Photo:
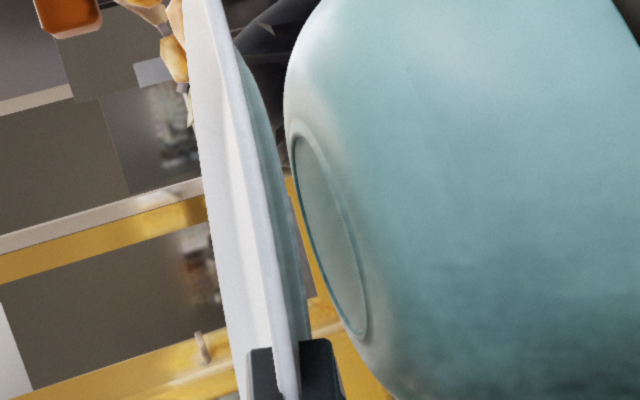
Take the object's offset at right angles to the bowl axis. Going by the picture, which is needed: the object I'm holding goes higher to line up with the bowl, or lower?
higher
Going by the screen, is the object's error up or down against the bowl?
The error is down on the screen.
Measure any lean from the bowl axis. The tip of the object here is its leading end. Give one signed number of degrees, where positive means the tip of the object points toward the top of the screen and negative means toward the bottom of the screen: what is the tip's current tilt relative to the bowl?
-8
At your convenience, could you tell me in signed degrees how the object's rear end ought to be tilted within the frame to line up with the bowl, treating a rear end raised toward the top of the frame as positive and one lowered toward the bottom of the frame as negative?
-8°
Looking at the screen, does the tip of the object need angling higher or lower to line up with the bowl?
Higher
